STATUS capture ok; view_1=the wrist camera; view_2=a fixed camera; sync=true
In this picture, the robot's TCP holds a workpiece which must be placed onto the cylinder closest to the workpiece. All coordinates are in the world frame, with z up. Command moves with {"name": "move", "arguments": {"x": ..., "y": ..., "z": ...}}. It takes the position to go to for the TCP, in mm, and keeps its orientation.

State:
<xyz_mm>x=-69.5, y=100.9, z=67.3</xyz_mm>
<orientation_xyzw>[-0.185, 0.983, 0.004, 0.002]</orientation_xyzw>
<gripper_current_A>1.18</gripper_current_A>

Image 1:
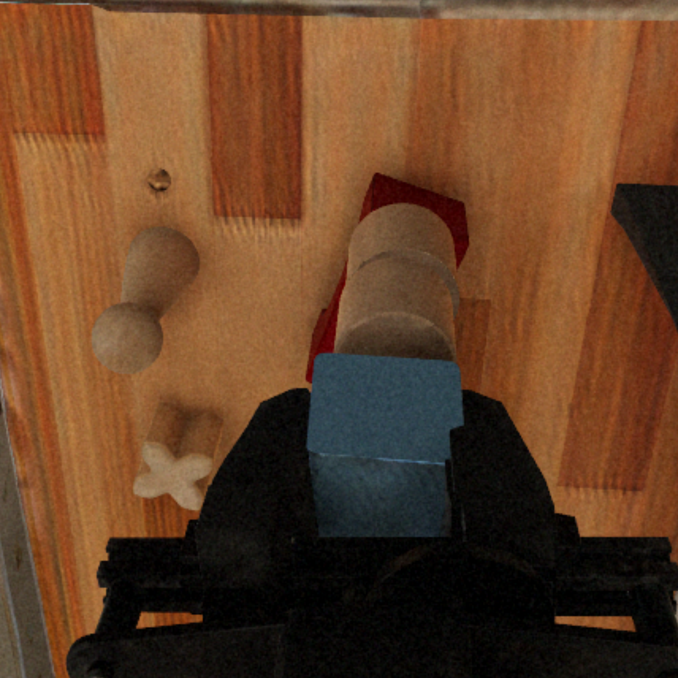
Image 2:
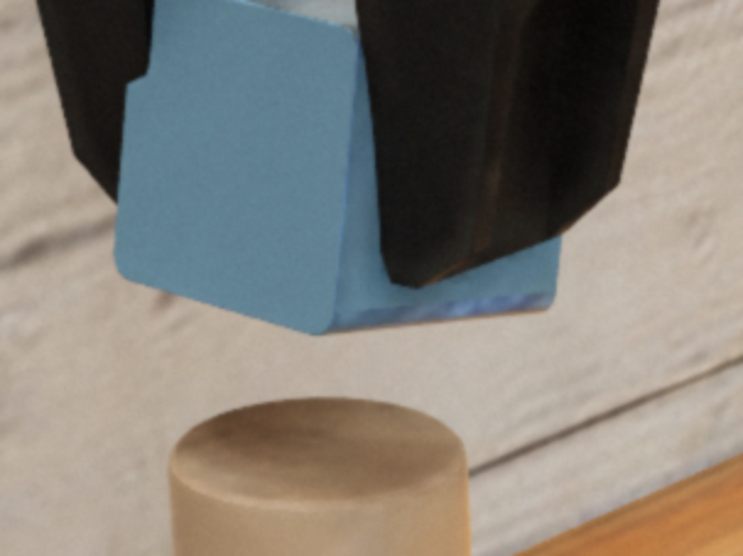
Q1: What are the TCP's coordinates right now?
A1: x=-69.5, y=100.9, z=67.3
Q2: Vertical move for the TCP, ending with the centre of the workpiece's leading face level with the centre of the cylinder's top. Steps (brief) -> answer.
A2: Now at x=-69.5, y=100.9, z=67.3
Move by x=0.0, y=0.0, z=-15.8
x: -69.5 + 0.0 = -69.5
y: 100.9 + 0.0 = 100.9
z: 67.3 - 15.8 = 51.5
Final answer: {"name": "move", "arguments": {"x": -69.5, "y": 100.9, "z": 51.5}}
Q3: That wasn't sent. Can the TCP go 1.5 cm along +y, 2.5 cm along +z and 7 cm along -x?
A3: {"name": "move", "arguments": {"x": -139.5, "y": 115.9, "z": 92.3}}
